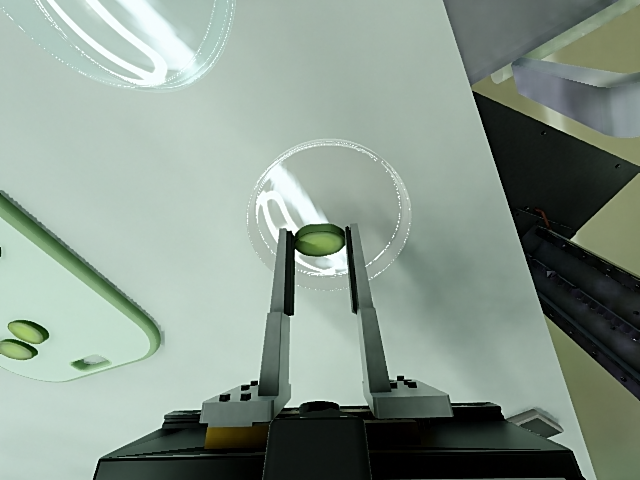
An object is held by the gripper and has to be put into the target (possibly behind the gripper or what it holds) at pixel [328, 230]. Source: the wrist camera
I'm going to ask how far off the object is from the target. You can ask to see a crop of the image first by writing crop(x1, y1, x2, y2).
crop(200, 70, 540, 410)
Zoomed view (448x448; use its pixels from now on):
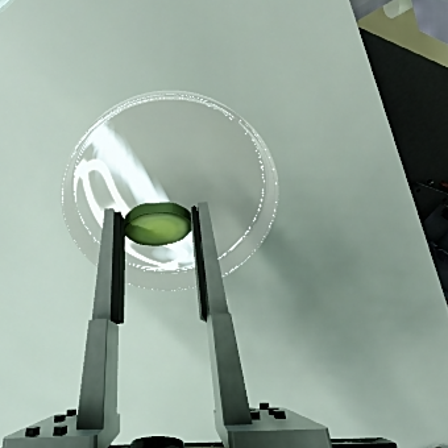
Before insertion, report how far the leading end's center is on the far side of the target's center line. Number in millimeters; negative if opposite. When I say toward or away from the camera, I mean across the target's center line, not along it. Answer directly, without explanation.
0.7
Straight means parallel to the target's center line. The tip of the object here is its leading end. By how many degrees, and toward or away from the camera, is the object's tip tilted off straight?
28 degrees, toward the camera.
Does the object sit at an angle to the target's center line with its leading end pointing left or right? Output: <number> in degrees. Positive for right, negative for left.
-1
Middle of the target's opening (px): [169, 211]
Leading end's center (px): [157, 221]
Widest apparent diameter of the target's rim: 211 px
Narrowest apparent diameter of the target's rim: 188 px
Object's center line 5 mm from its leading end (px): [158, 230]
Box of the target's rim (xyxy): [64, 100, 274, 288]
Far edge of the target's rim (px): [170, 289]
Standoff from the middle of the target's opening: 7.6 mm
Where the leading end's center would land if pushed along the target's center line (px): [157, 213]
